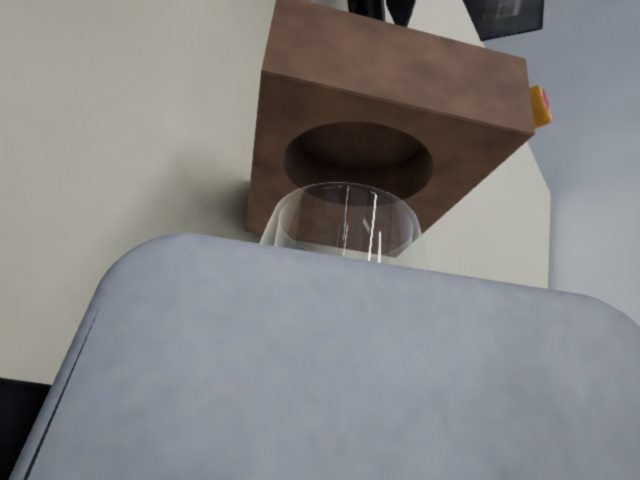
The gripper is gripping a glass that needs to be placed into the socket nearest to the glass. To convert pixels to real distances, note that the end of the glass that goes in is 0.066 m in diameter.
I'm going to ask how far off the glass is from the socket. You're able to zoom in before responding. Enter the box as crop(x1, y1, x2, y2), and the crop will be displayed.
crop(210, 0, 490, 280)
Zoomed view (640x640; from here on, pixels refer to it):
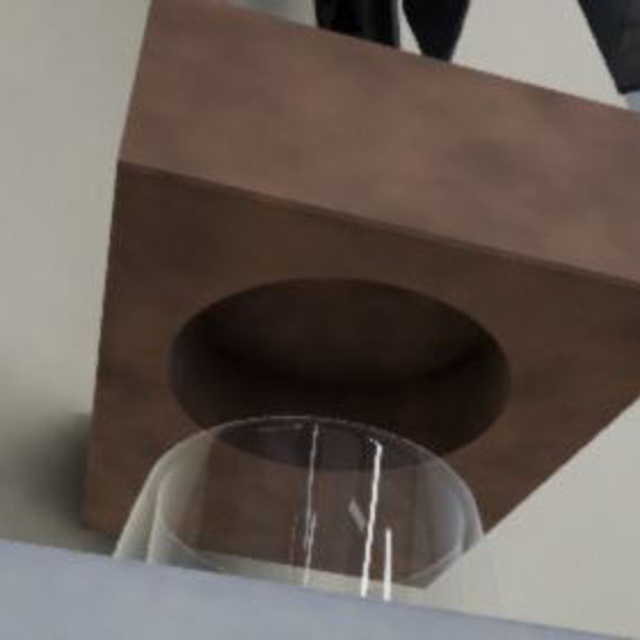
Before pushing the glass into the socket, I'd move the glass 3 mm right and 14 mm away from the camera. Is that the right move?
No. Tilt the glass's rear end 6° away from the camera, pivoting on its leading end. Then make that move, and slide it straight in.
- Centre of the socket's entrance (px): [335, 390]
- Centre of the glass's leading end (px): [308, 516]
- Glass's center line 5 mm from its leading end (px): [306, 540]
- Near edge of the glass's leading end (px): [315, 413]
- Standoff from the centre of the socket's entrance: 35 mm
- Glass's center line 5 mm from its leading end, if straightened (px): [306, 542]
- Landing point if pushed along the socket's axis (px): [323, 349]
